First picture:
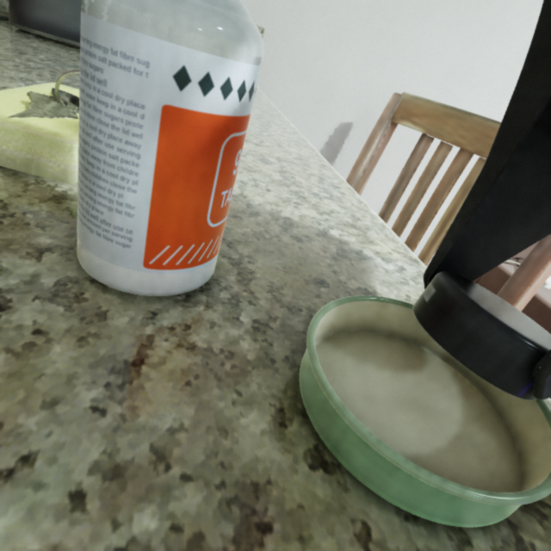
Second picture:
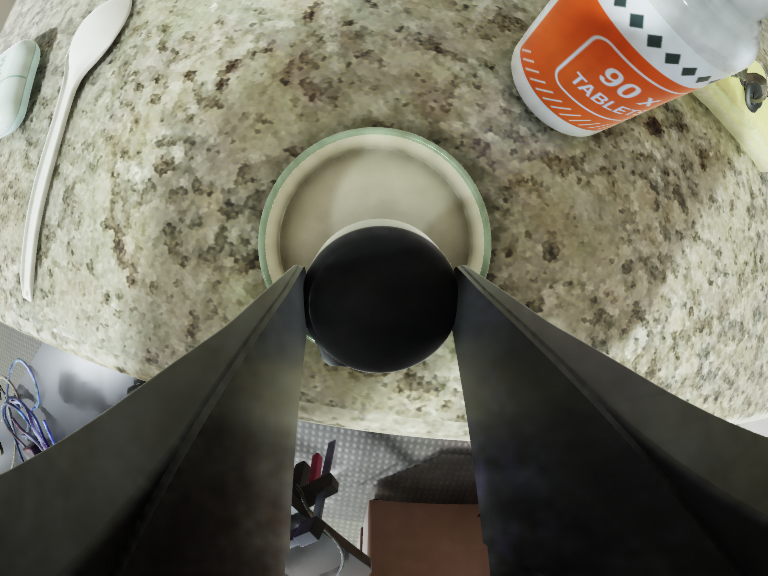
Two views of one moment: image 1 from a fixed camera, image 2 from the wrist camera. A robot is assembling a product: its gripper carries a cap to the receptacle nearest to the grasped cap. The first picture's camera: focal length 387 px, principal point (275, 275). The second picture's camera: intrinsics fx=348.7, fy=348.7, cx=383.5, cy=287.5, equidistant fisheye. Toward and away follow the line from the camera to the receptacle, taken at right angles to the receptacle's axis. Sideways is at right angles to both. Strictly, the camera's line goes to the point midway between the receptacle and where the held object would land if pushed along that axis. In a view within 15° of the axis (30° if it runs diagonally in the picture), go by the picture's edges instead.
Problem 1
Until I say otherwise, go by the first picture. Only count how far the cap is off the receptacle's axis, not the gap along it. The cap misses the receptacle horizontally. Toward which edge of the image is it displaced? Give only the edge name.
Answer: right
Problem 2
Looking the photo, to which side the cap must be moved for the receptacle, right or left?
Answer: Left
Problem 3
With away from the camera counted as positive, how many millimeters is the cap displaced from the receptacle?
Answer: 11.7 mm
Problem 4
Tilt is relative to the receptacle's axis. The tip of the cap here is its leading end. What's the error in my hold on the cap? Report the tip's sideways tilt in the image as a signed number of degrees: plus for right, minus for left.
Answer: -6°
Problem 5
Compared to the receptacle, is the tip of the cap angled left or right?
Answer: Left.
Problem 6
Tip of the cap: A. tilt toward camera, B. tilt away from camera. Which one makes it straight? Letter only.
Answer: B
